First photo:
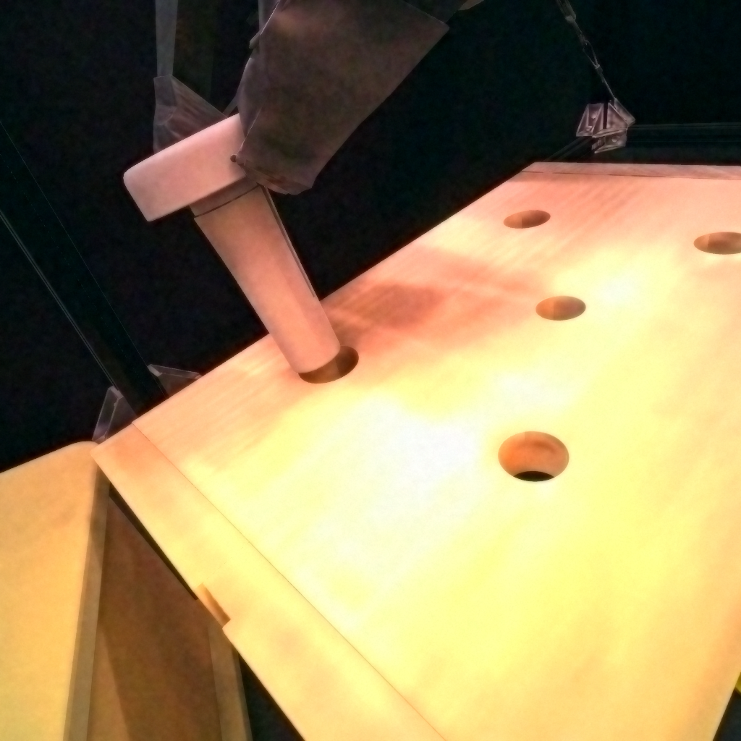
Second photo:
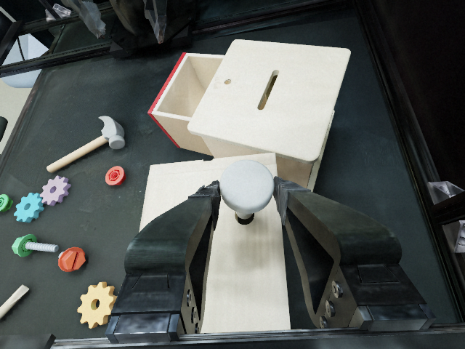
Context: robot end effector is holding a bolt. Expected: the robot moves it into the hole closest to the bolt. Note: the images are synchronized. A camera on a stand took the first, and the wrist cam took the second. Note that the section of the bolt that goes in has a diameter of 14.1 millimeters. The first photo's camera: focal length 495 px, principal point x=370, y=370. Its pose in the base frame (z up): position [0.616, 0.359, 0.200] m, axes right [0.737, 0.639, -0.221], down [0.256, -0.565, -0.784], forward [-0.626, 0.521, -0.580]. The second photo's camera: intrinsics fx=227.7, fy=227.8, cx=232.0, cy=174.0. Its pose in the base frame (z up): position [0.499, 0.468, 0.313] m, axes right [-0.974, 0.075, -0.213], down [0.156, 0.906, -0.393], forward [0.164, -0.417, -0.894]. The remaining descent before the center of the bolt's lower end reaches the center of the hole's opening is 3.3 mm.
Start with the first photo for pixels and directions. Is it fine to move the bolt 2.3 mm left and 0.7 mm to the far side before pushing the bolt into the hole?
Not yet. That move goes the wrong way. Tilt the bolt's tail end 9° right and 8° to the near side, pivoting on its lower end. Move the bolt 2.3 mm right and 0.7 mm to the far side. Then guide it straight in.
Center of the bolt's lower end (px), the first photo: x=316, y=357
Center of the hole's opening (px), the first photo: x=328, y=363
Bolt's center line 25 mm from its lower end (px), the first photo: x=268, y=271
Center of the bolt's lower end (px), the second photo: x=244, y=211
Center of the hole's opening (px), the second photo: x=244, y=214
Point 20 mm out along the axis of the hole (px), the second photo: x=240, y=208
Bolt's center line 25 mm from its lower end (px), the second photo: x=245, y=200
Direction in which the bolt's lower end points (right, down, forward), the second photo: [0.02, 0.46, 0.89]
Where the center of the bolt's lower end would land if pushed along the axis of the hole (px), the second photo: x=245, y=212
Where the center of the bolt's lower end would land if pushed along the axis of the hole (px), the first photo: x=320, y=367
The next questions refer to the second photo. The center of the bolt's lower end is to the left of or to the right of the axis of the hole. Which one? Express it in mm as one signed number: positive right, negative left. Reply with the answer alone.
0.5
